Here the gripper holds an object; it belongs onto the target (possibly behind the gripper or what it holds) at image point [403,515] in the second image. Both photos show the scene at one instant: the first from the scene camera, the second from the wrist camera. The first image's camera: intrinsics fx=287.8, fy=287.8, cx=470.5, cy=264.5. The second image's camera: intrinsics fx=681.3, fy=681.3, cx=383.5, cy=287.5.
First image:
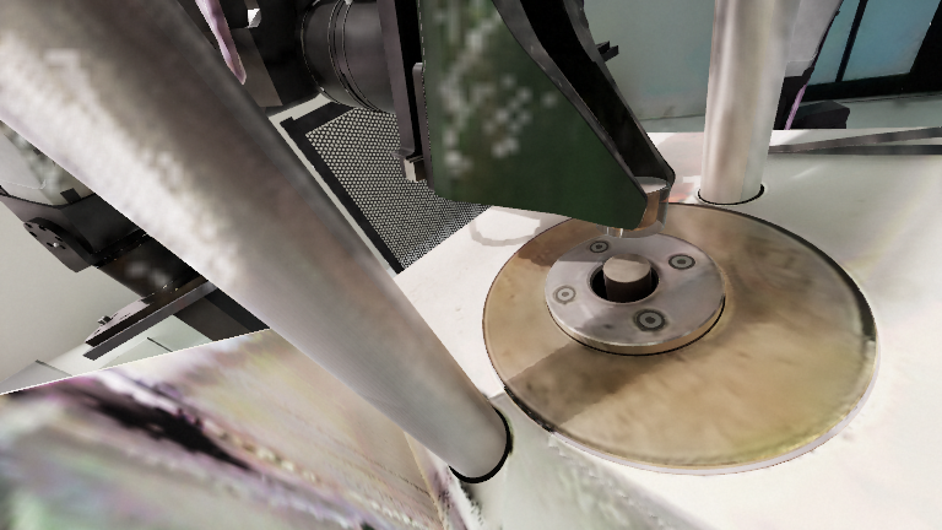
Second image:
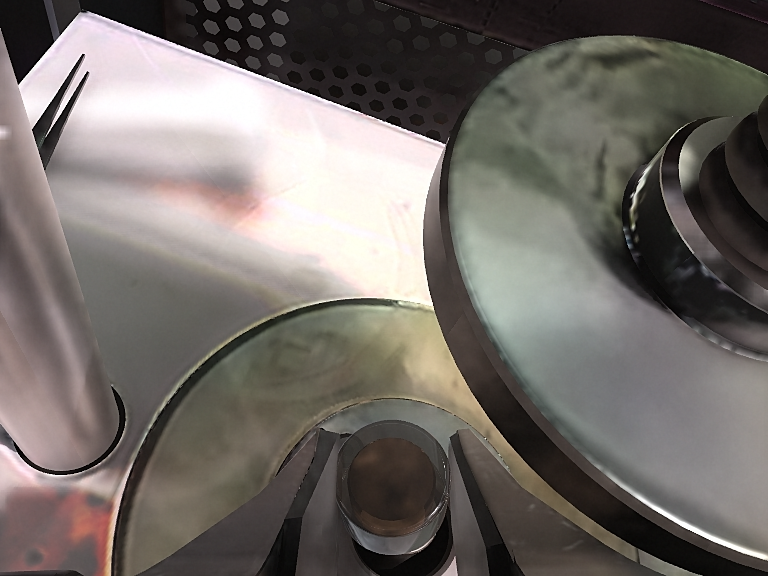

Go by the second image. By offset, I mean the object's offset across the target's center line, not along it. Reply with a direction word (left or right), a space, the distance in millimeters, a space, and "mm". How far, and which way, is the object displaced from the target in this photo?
left 6.9 mm
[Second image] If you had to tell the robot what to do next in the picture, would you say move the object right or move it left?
I'd say move it right.
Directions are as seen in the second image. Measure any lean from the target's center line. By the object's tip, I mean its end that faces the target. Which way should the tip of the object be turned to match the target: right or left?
Left
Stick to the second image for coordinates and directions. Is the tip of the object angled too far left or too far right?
Too far right
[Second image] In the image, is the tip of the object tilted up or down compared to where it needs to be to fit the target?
down
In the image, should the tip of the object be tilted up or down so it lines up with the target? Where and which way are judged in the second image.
up
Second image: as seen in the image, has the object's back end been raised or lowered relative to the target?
it's been raised.
